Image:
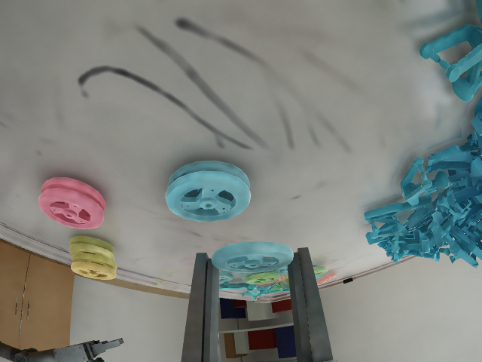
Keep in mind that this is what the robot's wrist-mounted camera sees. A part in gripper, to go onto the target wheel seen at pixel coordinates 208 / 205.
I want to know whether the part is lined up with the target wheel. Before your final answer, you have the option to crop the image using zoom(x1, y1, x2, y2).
zoom(110, 100, 370, 360)
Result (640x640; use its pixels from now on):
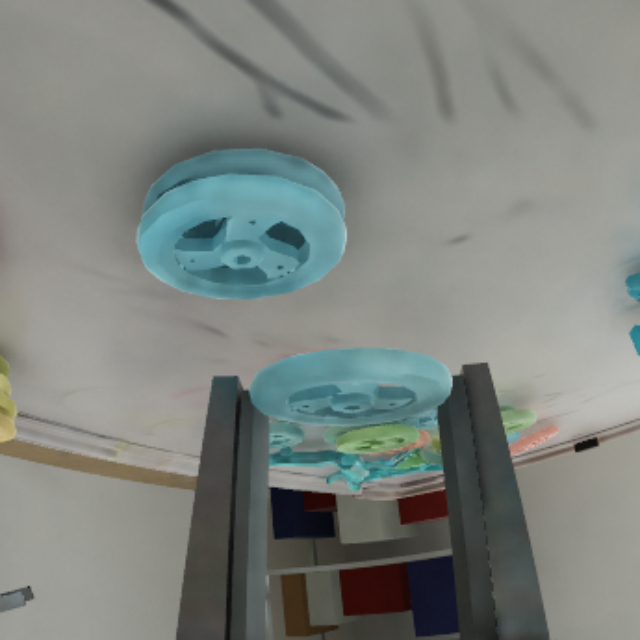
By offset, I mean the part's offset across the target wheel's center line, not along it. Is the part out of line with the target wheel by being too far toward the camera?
No
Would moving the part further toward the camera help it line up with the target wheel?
Yes
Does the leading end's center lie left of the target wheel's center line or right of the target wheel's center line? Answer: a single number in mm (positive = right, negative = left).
+14.6
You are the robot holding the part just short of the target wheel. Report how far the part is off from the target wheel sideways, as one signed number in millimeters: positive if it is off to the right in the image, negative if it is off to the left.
+14.6 mm
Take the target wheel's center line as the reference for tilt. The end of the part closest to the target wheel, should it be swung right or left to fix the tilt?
It should be swung left.
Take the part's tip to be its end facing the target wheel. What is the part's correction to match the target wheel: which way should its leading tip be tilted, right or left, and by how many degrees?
Left, 4 degrees
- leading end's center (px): [350, 376]
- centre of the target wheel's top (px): [241, 259]
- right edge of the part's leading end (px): [447, 372]
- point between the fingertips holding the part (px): [352, 399]
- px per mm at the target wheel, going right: 6.9
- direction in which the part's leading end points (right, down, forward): [-0.03, -0.83, 0.56]
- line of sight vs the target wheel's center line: 61°
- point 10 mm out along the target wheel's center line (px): [244, 323]
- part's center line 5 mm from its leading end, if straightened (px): [354, 407]
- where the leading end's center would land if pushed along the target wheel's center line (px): [340, 293]
